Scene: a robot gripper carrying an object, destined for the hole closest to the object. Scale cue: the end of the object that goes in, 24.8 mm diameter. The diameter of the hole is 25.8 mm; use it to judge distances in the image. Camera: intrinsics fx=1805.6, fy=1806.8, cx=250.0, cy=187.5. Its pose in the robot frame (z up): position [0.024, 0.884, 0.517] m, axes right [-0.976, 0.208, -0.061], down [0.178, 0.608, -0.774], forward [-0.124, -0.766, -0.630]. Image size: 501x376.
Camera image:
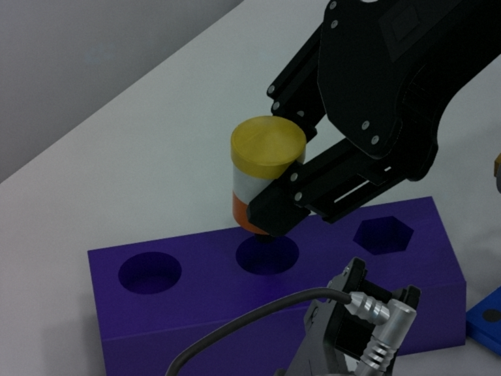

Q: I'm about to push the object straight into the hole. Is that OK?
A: No. Tilt the object's rear end 4° to the left and 4° away from the viewer, pivoting on its leading end. Then slide it straight in.

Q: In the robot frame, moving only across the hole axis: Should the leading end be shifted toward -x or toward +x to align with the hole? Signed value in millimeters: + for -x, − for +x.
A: 0.3

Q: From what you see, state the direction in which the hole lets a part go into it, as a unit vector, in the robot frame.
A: [0.00, 0.00, -1.00]

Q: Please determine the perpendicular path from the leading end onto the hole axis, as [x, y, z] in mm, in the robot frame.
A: [-0.3, -0.3, 0.0]

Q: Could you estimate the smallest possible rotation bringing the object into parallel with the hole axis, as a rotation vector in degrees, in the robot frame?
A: [4, 4, 0]

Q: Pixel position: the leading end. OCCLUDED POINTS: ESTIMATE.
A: (265, 236)

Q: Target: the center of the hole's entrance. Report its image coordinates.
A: (267, 253)

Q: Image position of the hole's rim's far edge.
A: (265, 233)

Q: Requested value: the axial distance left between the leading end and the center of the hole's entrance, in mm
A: 9.4 mm

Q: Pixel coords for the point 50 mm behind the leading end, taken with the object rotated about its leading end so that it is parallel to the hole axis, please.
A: (258, 138)

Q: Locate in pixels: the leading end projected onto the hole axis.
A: (266, 236)

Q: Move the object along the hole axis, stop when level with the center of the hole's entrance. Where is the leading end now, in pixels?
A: (266, 254)
